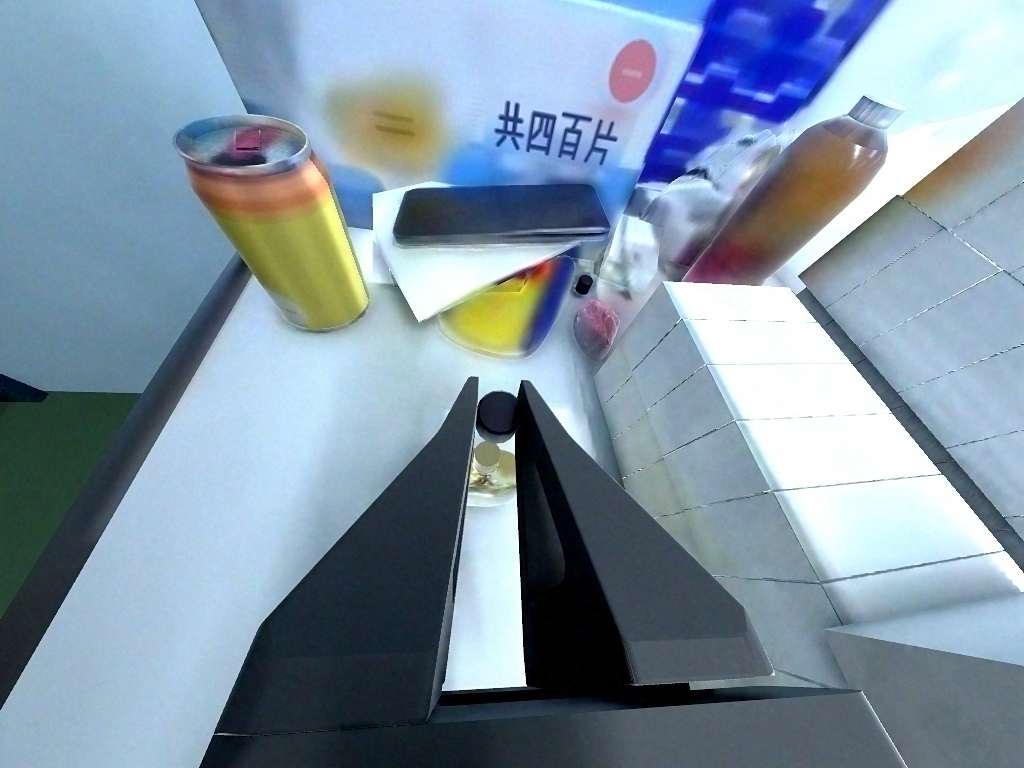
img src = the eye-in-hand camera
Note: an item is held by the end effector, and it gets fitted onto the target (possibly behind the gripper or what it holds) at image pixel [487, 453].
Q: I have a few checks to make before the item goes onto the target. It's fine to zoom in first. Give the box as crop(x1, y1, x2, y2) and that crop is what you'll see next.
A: crop(410, 360, 530, 480)
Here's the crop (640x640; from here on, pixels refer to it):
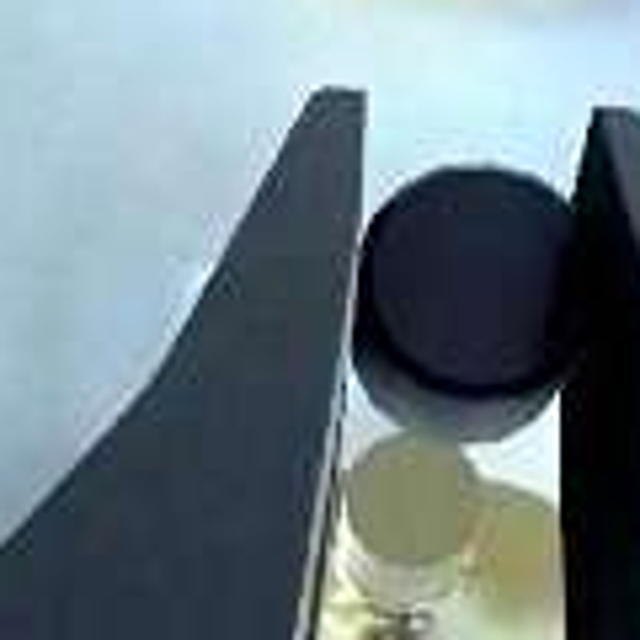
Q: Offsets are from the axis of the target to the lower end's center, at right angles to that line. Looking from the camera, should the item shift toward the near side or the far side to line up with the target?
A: Near side
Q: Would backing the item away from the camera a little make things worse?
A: Yes
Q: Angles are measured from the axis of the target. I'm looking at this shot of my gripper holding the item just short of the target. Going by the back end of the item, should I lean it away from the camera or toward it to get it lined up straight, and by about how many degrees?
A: Away from the camera, 8°
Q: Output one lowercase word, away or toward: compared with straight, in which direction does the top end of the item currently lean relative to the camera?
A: toward
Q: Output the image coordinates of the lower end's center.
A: (461, 335)
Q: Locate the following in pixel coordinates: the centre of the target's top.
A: (414, 497)
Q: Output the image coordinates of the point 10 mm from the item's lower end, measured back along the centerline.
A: (476, 293)
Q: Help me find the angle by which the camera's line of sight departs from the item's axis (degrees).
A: 16
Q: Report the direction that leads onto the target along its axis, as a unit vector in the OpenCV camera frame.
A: [-0.15, 0.51, 0.85]
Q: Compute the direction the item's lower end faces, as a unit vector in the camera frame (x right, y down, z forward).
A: [-0.14, 0.38, 0.91]
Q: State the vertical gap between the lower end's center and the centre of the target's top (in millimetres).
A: 29.3
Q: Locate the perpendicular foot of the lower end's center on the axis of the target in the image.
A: (448, 359)
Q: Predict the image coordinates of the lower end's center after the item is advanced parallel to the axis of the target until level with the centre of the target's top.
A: (424, 478)
